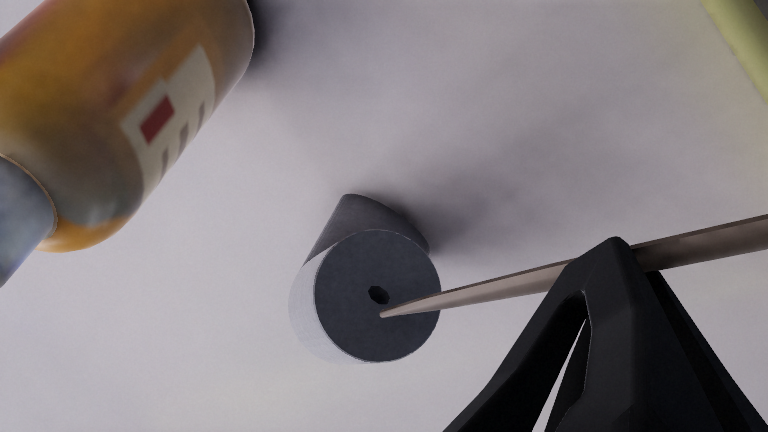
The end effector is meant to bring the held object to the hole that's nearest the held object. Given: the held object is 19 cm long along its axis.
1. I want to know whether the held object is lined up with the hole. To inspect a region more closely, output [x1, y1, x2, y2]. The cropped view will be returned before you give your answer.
[330, 260, 430, 360]
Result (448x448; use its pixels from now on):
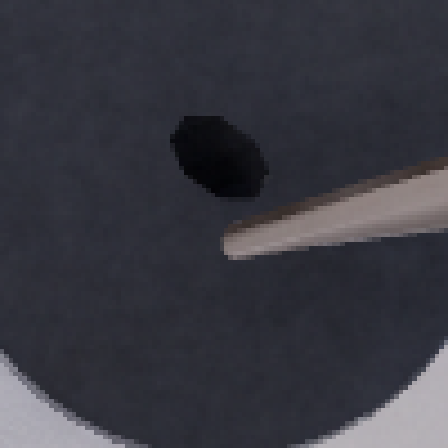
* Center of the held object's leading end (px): [238, 239]
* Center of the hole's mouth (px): [219, 157]
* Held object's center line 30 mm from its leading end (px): [435, 197]
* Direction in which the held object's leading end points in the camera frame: [-0.41, 0.18, 0.89]
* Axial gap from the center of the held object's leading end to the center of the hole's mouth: 14.5 mm
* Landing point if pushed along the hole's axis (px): [185, 252]

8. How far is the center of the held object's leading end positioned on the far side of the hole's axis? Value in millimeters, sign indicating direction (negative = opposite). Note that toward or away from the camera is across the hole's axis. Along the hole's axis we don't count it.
-4.5

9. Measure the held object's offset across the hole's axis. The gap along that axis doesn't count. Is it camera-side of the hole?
Yes.

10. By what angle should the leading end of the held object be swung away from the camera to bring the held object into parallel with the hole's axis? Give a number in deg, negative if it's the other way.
9
